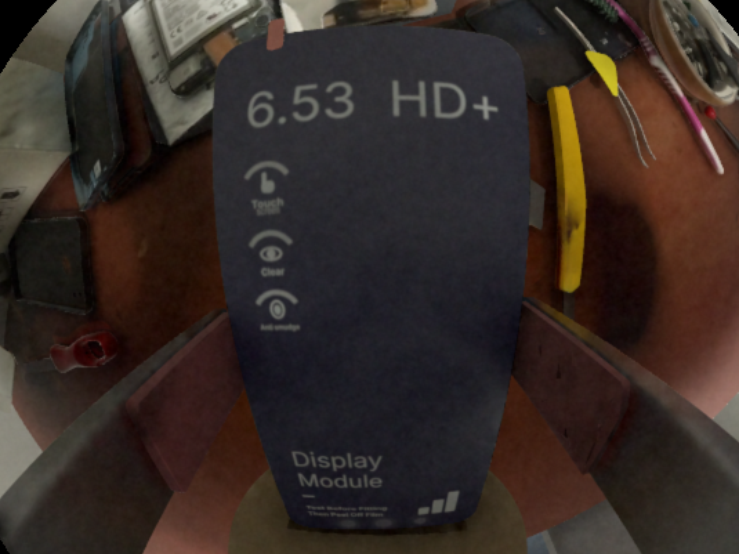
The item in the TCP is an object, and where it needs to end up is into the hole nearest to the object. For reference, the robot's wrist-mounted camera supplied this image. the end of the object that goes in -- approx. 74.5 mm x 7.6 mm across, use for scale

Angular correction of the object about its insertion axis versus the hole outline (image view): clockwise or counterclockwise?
clockwise
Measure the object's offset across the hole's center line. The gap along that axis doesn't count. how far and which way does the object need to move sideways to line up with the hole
2.4 mm left
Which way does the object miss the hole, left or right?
right
